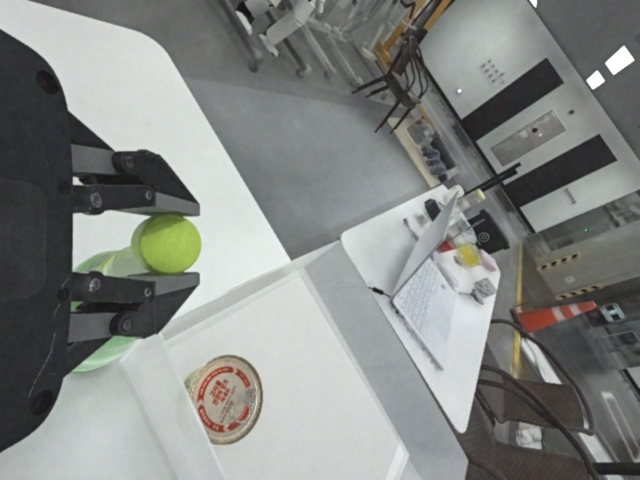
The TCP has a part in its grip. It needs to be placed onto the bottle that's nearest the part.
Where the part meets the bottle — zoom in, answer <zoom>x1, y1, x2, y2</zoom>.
<zoom>90, 190, 220, 320</zoom>
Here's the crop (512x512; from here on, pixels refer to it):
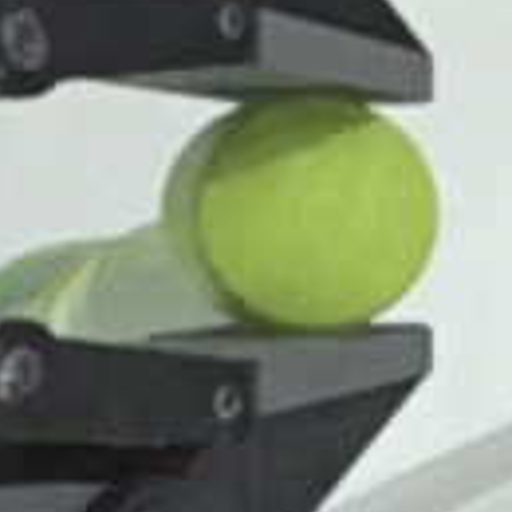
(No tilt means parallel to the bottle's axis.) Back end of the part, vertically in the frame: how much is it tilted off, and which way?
23.4°, down
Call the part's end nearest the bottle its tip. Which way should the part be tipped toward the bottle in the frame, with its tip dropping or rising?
dropping
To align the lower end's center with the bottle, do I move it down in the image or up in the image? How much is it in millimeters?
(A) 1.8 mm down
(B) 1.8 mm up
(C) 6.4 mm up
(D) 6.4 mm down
A
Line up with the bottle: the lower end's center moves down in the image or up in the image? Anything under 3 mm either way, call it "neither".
neither
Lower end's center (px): [290, 214]
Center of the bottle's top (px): [196, 299]
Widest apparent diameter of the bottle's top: 207 px
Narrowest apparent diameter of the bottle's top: 167 px
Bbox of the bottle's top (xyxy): [88, 217, 293, 385]
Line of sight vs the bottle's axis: 27.8 deg
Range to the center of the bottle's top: 19.5 cm
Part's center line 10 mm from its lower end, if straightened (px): [319, 178]
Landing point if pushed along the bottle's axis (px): [224, 296]
